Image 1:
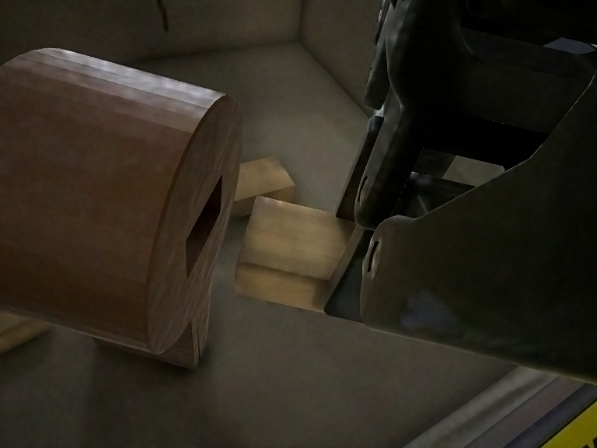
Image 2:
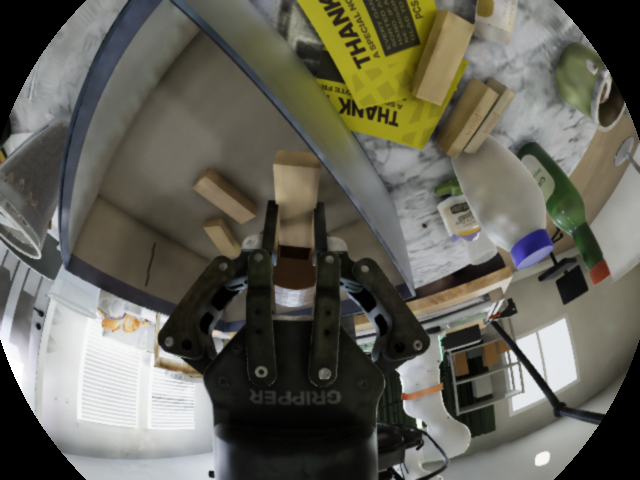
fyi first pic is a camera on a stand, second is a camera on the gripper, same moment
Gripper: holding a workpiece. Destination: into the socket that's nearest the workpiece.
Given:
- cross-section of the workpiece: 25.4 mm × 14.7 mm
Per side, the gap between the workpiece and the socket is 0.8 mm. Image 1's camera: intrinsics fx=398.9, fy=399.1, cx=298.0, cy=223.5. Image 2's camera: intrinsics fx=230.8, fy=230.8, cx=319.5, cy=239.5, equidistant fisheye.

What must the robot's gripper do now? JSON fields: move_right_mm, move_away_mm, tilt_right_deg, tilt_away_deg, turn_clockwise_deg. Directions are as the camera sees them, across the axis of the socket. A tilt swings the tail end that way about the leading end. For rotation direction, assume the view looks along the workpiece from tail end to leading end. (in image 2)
{"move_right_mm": 0.5, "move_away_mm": -3.2, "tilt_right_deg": 4, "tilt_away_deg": -1, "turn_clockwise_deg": -2}

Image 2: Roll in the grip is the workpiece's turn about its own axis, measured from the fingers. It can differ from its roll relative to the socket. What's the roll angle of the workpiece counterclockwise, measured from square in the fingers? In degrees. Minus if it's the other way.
-5
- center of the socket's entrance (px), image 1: (205, 225)
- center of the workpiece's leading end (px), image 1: (244, 242)
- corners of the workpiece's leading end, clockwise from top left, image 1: (256, 194), (250, 228), (231, 293), (236, 260)
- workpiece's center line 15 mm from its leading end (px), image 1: (296, 254)
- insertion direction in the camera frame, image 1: [-0.96, -0.27, 0.00]
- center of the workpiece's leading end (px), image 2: (296, 239)
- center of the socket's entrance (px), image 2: (295, 250)
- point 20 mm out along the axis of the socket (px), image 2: (297, 236)
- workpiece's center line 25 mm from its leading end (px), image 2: (296, 218)
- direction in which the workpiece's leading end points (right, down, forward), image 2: [-0.09, 0.58, 0.81]
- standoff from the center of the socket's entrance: 11.4 mm
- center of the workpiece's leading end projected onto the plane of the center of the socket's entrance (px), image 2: (295, 246)
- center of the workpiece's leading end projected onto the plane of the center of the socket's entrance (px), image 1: (205, 231)
